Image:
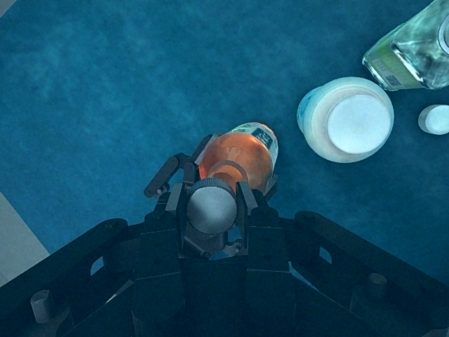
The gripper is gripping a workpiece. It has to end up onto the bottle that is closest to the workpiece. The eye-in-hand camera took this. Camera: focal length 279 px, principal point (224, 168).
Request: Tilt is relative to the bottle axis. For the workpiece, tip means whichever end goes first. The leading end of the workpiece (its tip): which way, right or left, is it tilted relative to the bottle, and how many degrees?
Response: Left, 15°

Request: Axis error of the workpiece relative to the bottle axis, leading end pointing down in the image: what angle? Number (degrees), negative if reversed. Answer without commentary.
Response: 3
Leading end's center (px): (211, 201)
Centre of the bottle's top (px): (222, 187)
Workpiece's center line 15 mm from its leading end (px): (211, 209)
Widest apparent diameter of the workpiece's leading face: 49 px
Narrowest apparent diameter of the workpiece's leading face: 47 px
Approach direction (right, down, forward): [0.21, -0.23, 0.95]
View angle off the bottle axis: 21°
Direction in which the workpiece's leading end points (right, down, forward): [-0.06, -0.19, 0.98]
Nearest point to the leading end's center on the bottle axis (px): (211, 201)
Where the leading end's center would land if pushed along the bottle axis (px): (222, 187)
